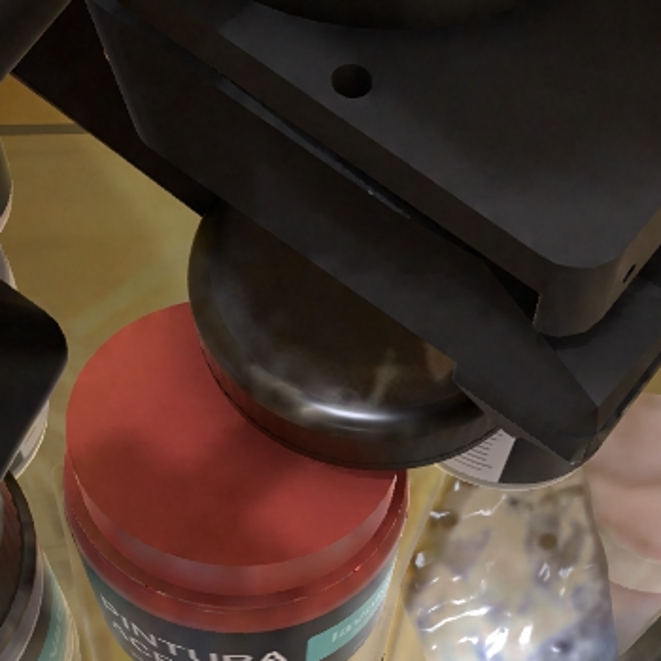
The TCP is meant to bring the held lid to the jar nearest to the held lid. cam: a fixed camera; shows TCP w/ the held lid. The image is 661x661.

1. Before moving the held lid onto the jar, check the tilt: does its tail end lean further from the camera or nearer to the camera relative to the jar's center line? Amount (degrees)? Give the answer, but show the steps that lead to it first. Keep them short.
If it were straight, the held lid would be seen about 41° from end-on
It's seen about 34° from end-on
Its tail end leans 41 - 34 = 7° nearer to the camera, so its lower end points further from the camera
Answer: 7 degrees nearer

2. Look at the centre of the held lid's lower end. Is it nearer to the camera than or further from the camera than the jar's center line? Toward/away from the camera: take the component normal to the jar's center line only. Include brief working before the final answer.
Lower end at [378, 315], jar at [242, 422]
Gap along the axis ≈ 8.1 mm
Pushed straight on, it lands at [374, 340]
Its miss has a component of 95.5 px further from the camera
Scale that way ≈ 4.06 px/mm
Offset = 95.5 / 4.06 = 23.5 mm
Answer: Further

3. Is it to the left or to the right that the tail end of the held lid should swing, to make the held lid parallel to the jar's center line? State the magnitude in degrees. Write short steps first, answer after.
Lower end at [378, 315]
10 mm back along its center line: [377, 285]
If it were straight, that would be at [383, 280]
The difference has a component of 5.1 px to the left
At about 5.31 px/mm, that's 5.1 / 5.31 = 1.0 mm
Its tail end leans asin(1.0 / 10) = 6° that way, so its lower end points to the right
Answer: 6 degrees right
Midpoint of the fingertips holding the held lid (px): [391, 315]
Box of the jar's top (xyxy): [63, 296, 403, 566]
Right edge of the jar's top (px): [404, 437]
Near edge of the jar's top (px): [227, 567]
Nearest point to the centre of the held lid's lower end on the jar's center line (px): [241, 397]
